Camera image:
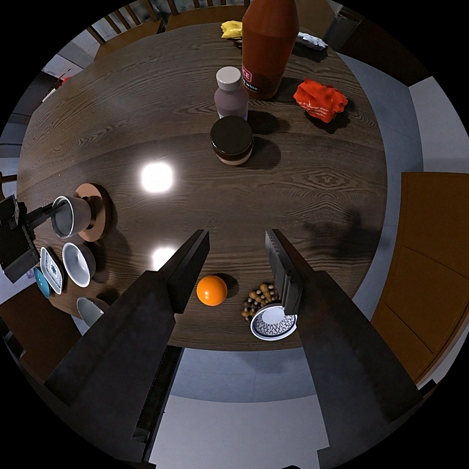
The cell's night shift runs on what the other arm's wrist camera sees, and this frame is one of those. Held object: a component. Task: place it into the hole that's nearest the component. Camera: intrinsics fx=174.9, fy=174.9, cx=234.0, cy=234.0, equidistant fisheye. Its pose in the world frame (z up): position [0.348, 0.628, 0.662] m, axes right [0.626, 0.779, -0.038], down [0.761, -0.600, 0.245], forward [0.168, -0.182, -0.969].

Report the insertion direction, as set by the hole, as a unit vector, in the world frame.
[0.00, 0.00, -1.00]

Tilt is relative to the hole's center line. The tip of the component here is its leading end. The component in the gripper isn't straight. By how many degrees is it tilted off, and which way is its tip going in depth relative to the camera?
8°, tip away from the camera

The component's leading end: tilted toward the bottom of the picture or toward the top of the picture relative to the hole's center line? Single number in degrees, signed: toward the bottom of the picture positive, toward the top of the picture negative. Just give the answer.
3

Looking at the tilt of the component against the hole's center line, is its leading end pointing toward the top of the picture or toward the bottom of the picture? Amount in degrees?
3° down

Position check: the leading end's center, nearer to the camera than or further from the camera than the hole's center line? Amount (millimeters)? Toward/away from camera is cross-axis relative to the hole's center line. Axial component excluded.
Unclear from this view: probably between 9.0 mm nearer and 8.0 mm further. I'd look again from closer, or from another side.

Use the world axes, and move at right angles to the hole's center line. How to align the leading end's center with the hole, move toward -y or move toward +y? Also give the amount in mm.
Can't tell exactly from this view: probably between 7.0 mm -y and 6.0 mm +y. I'd look again from closer, or from another side.
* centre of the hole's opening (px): [86, 213]
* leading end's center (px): [81, 214]
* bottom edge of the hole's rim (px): [89, 229]
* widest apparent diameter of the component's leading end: 31 px
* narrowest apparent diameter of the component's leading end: 19 px
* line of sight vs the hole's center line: 51°

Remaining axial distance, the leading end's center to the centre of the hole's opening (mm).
Hard to tell at this size: roughly 0 to 22 mm. A closer look would settle it.
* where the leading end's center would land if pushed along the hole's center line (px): [85, 213]
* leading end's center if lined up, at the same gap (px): [82, 214]
